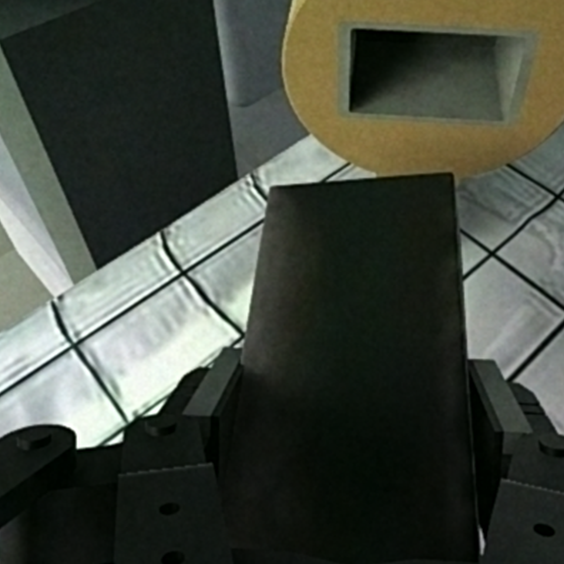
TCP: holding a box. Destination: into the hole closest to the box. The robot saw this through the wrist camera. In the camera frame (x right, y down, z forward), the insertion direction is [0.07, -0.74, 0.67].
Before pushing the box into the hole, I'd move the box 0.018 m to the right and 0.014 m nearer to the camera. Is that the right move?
Not yet. Twist the box 11.2° clockwise, as seen from its rear end. Then make that move, and slide it straight in.
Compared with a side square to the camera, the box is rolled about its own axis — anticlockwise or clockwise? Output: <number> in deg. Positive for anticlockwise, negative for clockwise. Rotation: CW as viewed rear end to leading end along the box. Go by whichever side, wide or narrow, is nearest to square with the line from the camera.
10.0
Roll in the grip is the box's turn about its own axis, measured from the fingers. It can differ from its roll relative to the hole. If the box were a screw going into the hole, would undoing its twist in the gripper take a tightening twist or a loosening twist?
It would take a tightening twist of 10.6 degrees.
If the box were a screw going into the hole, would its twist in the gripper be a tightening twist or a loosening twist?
It would be a loosening twist of 10.6 degrees.
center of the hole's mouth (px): [432, 77]
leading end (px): [368, 213]
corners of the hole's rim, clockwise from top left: [350, 27], [528, 37], [505, 121], [348, 112]
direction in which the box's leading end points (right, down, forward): [0.06, -0.74, 0.67]
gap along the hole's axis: 0.042 m
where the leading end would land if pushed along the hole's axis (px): [373, 112]
